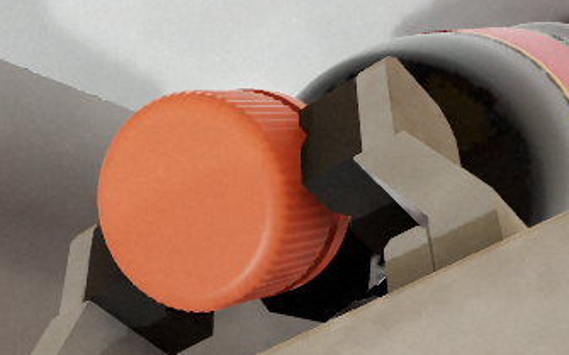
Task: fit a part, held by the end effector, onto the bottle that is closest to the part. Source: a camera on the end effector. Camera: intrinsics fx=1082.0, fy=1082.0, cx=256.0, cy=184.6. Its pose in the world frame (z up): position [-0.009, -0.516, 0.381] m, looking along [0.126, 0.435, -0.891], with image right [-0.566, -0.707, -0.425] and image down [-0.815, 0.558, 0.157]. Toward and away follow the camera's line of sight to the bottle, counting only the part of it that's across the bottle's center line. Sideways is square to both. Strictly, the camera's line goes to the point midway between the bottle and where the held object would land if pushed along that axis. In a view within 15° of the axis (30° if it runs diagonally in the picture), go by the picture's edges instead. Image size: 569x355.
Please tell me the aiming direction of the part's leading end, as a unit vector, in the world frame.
[-0.10, 0.03, -0.99]

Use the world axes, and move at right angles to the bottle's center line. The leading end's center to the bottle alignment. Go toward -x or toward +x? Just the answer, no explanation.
-x

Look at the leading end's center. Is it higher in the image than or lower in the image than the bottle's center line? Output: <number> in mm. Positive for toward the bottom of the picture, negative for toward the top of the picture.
-10.4

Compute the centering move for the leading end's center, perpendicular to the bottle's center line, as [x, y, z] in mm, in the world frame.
[-9.7, 4.8, 0.0]

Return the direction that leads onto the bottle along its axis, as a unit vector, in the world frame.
[0.00, 0.00, -1.00]

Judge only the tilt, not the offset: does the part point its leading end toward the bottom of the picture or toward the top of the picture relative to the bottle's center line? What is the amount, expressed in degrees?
Down, 6 degrees

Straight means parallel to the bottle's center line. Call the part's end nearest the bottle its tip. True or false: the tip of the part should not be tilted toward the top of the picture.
False
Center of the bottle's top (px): x=302, y=247
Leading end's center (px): x=258, y=192
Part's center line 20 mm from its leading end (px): x=188, y=202
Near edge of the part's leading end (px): x=344, y=150
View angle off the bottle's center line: 26 degrees
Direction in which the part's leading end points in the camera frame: [0.46, -0.06, 0.89]
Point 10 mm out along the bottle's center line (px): x=276, y=261
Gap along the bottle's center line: 11.5 mm
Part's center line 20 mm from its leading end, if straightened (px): x=193, y=217
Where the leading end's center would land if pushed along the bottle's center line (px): x=288, y=180
